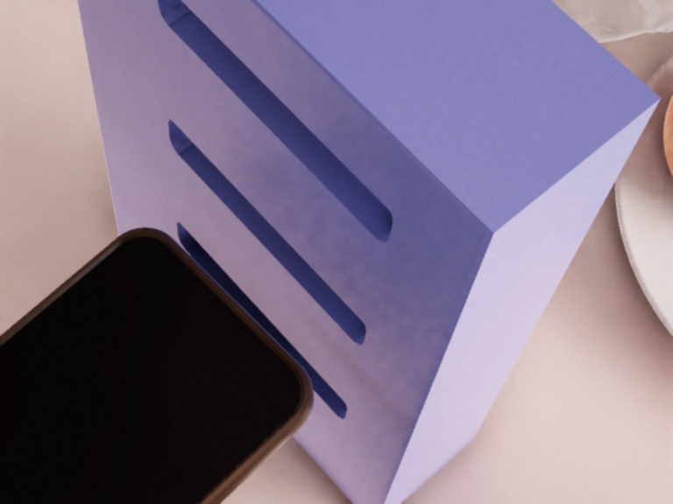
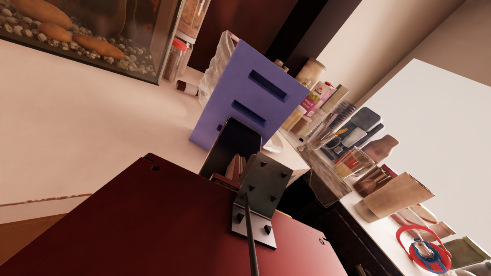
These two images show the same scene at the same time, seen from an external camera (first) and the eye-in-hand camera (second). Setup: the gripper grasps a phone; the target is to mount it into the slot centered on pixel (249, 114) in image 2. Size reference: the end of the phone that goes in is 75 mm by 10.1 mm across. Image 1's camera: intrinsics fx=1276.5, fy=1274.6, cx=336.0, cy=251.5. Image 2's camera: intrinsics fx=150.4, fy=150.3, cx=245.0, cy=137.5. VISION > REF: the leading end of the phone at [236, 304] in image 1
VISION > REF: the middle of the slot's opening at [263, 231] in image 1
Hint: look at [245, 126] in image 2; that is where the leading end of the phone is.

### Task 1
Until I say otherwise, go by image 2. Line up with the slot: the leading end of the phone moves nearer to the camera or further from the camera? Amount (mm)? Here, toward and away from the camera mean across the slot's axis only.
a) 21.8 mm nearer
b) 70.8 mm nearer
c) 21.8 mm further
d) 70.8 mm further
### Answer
a
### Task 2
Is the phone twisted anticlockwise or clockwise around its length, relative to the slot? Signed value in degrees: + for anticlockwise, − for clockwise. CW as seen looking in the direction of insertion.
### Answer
0
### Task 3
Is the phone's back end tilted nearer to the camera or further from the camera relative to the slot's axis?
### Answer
Further
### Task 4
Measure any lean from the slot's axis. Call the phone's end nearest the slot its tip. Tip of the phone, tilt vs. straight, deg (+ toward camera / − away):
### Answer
6°
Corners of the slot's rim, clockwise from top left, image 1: [167, 116], [367, 326], [361, 349], [170, 146]
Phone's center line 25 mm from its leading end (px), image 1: [169, 364]
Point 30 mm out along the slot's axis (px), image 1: [175, 297]
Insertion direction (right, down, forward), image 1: [0.74, -0.57, 0.34]
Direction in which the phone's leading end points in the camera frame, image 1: [0.72, -0.65, 0.27]
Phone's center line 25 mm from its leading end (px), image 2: [243, 133]
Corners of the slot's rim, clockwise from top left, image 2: [234, 99], [269, 122], [264, 128], [229, 105]
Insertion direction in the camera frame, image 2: [0.13, -0.47, 0.87]
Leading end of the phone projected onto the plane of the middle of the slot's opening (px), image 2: [245, 123]
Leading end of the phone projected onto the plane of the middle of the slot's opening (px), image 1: [272, 277]
